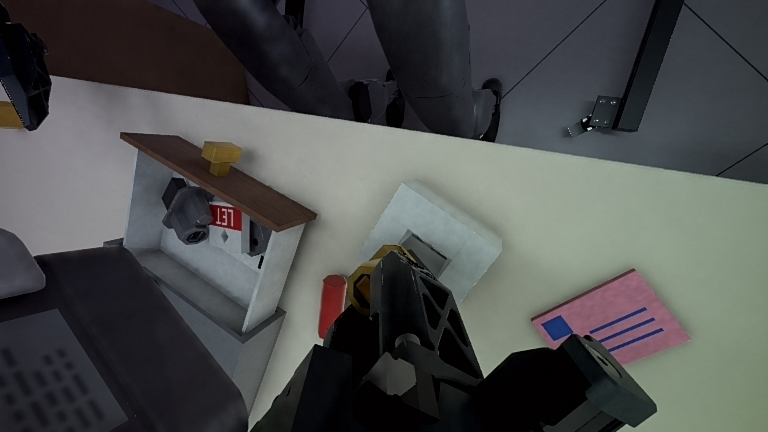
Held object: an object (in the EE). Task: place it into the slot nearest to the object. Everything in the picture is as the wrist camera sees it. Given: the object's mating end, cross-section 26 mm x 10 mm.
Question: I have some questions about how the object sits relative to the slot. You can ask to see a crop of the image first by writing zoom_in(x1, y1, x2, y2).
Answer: zoom_in(320, 210, 510, 400)
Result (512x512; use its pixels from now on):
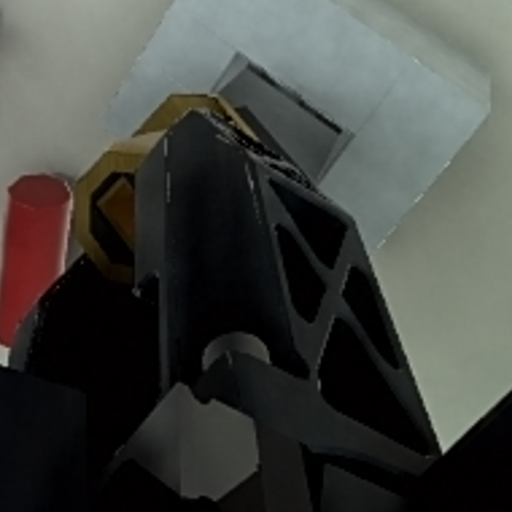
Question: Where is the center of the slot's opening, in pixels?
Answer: (276, 118)
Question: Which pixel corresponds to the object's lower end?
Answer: (269, 164)
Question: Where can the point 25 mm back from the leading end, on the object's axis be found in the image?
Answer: (218, 183)
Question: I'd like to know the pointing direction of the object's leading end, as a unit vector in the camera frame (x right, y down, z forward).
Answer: [0.47, 0.01, 0.88]
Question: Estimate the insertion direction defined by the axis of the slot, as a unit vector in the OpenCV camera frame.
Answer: [0.35, -0.18, 0.92]
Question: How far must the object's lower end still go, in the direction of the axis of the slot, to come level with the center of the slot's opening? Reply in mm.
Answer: 5.9 mm
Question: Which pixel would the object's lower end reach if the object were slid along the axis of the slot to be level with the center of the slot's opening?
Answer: (275, 154)
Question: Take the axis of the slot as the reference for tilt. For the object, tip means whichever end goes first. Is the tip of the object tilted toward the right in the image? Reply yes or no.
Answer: yes
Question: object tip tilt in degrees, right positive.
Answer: 8
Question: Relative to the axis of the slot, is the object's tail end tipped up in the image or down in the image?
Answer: up
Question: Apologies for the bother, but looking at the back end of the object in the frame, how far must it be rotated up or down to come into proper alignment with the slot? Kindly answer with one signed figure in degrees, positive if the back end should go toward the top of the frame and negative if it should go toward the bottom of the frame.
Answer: -10°
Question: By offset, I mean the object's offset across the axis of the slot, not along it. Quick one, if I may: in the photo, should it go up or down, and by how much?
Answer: Up, 8.2 mm
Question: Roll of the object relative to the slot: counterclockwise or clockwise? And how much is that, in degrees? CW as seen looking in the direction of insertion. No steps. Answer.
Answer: 9 degrees clockwise
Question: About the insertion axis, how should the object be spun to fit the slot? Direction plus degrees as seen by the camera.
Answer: CCW 9°
